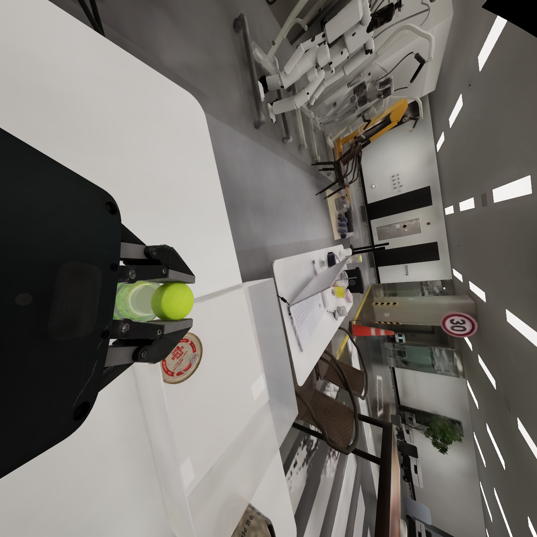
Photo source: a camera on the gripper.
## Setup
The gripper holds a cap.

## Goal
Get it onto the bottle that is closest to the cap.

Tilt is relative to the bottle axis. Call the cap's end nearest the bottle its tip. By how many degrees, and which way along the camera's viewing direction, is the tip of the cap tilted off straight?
9.1° toward the camera
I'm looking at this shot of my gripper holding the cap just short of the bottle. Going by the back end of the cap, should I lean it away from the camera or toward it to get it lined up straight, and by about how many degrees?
Toward the camera, 9.1°
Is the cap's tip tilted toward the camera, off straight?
Yes.
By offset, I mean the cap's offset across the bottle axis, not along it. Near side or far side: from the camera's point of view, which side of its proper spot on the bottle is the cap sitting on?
Far side
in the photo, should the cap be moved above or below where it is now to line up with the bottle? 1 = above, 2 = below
1
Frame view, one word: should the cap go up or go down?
up
